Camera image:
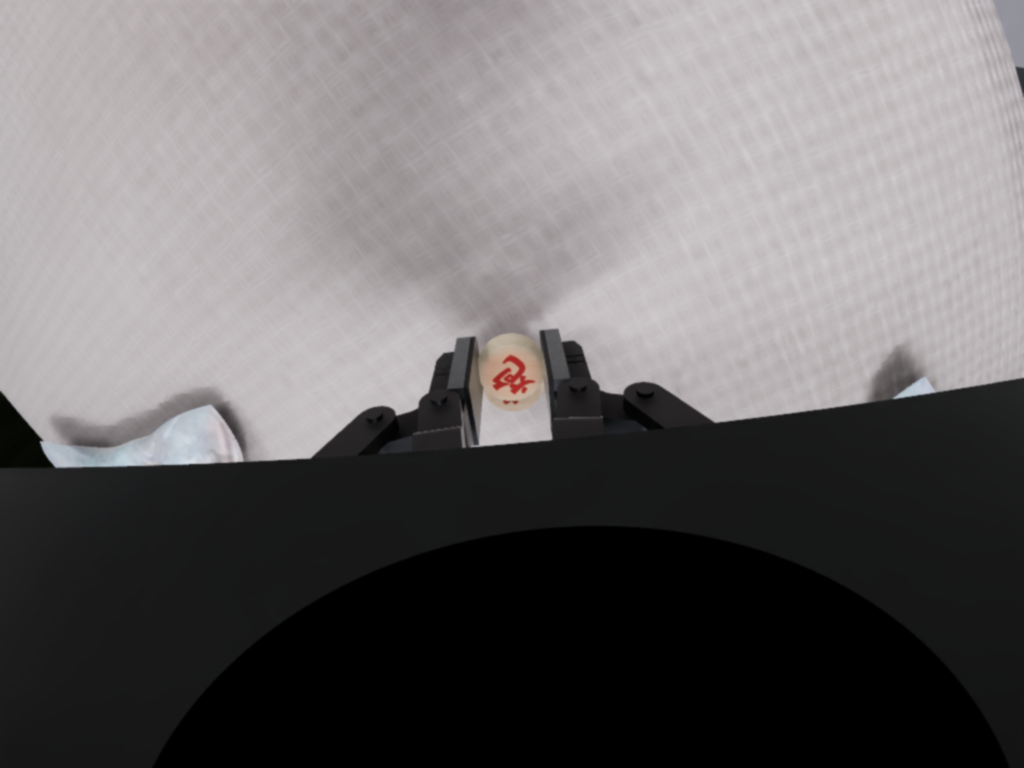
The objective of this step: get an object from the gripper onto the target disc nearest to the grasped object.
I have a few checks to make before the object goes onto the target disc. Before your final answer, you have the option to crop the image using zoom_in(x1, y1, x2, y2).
zoom_in(390, 230, 620, 460)
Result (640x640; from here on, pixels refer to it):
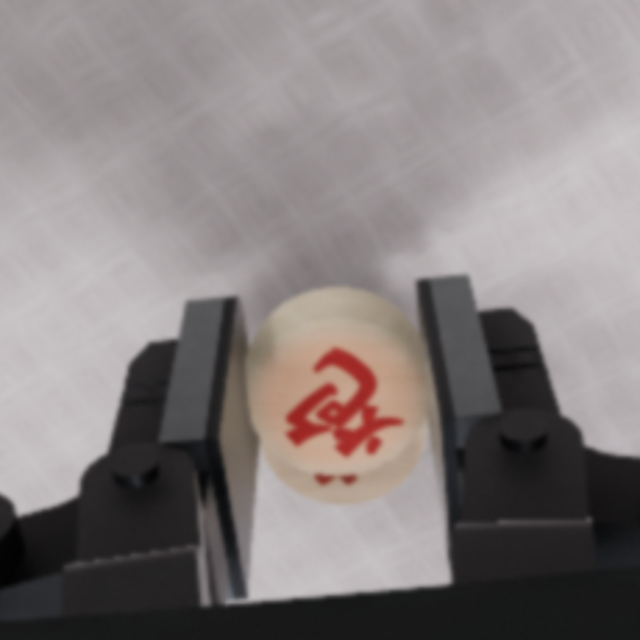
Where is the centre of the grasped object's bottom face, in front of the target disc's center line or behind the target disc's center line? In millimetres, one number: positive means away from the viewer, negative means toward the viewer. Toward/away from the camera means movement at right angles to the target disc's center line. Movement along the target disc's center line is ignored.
-14
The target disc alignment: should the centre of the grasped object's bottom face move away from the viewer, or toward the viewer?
away
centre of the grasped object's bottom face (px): (336, 361)
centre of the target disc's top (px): (340, 440)
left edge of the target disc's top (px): (258, 433)
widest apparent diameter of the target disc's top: 164 px
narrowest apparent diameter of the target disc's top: 138 px
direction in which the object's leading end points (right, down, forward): [-0.02, -0.53, 0.85]
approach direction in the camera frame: [0.05, -0.52, 0.85]
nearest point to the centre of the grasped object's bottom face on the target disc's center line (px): (339, 453)
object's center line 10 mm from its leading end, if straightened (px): (333, 399)
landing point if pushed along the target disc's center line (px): (338, 350)
